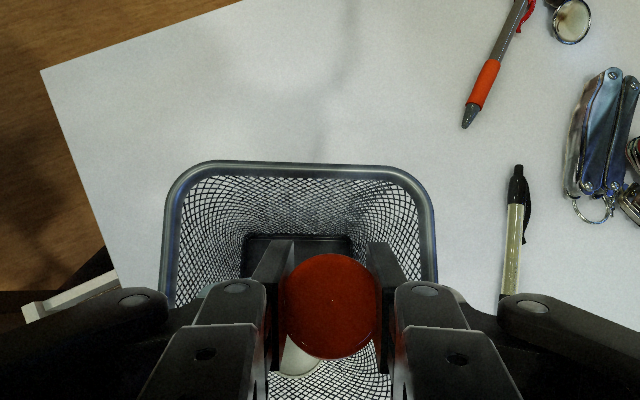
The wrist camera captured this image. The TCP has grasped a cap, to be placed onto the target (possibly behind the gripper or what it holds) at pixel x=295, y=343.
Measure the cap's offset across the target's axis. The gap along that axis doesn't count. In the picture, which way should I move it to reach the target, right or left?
left

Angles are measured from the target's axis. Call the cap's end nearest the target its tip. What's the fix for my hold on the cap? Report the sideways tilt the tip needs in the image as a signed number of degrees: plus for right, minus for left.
-5°

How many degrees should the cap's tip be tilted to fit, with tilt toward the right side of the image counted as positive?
-5°

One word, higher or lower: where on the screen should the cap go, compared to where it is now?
lower

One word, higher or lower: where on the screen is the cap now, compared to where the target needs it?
higher

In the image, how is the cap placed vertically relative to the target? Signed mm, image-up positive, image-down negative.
+12 mm

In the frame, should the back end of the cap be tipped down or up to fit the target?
down

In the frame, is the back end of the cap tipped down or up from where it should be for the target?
up
